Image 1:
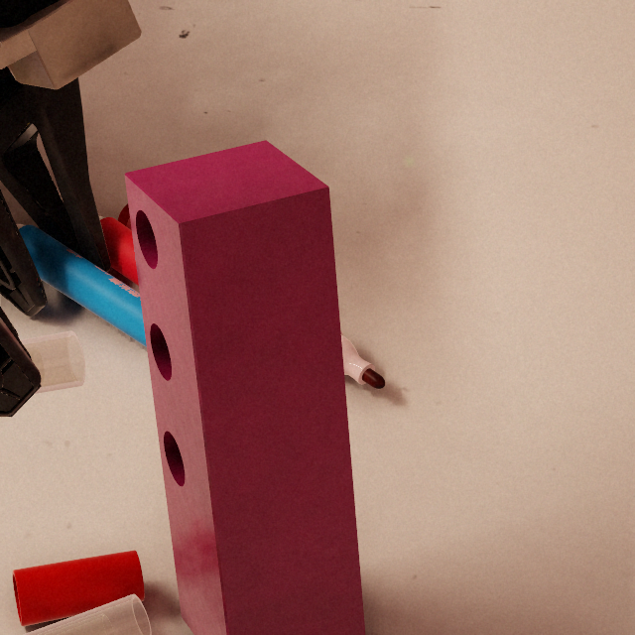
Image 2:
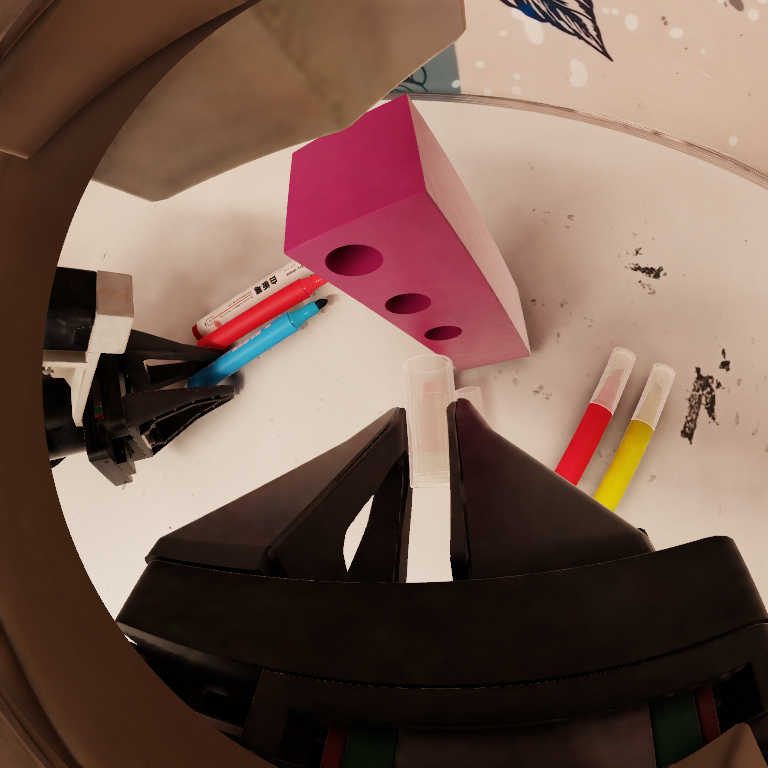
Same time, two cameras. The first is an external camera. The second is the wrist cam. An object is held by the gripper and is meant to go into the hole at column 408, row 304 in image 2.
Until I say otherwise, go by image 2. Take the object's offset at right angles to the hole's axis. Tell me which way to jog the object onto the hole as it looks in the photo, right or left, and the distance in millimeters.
Left, 4 millimeters

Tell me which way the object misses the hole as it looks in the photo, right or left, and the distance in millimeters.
Right, 4 millimeters

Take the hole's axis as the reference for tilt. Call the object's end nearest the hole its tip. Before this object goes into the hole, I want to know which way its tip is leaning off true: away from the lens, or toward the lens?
Away from the lens

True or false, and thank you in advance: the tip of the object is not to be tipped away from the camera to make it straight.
True

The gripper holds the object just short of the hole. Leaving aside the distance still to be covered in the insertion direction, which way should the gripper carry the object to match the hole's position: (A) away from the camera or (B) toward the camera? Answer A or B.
A

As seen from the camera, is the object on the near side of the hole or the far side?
near

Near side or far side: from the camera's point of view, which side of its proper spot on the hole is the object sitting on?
Near side
